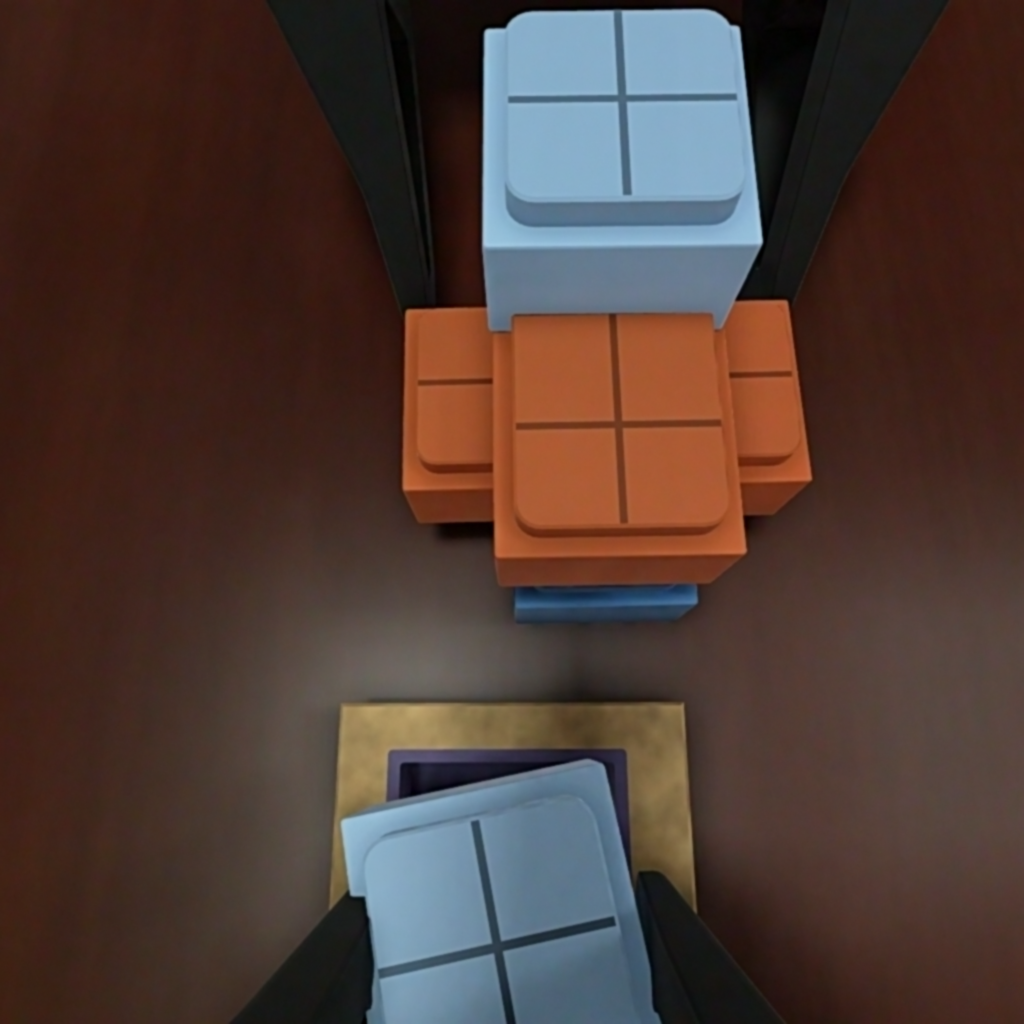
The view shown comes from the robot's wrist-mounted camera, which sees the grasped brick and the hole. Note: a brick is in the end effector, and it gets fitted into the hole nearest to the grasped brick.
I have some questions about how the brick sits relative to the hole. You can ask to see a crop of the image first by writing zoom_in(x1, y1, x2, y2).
zoom_in(180, 524, 680, 1024)
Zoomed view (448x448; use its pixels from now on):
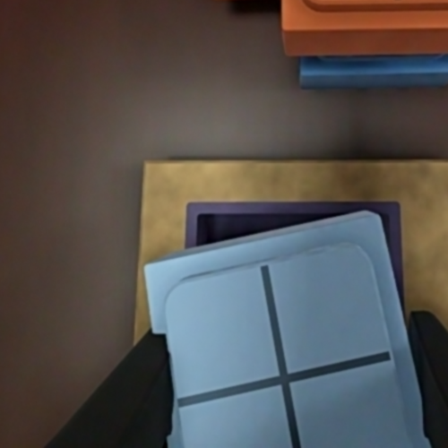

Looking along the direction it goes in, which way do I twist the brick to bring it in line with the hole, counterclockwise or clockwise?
Twist it 11° clockwise.

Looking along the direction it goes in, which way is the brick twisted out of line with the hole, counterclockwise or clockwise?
It's twisted 11° counterclockwise out of line.

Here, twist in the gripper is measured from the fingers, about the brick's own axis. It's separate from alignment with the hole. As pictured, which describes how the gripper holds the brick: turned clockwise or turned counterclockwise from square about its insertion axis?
It's held turned counterclockwise from square.

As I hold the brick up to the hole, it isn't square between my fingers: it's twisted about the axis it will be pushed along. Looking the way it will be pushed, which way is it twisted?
Counterclockwise

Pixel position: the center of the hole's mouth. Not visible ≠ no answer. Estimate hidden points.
[293, 317]

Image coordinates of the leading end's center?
[289, 338]

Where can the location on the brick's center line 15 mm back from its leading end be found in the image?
[286, 361]

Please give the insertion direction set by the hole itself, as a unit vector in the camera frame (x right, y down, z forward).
[0.01, 0.28, 0.96]

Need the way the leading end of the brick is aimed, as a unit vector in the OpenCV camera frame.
[0.02, 0.28, 0.96]

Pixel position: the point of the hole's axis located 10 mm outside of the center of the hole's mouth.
[292, 328]

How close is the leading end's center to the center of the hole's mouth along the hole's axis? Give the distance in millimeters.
Unclear when looking along the axis: roughly 13 to 28 mm. A look from the side would help.

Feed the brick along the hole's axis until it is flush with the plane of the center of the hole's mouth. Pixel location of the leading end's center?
[292, 318]

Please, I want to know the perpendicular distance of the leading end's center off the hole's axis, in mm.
0.3
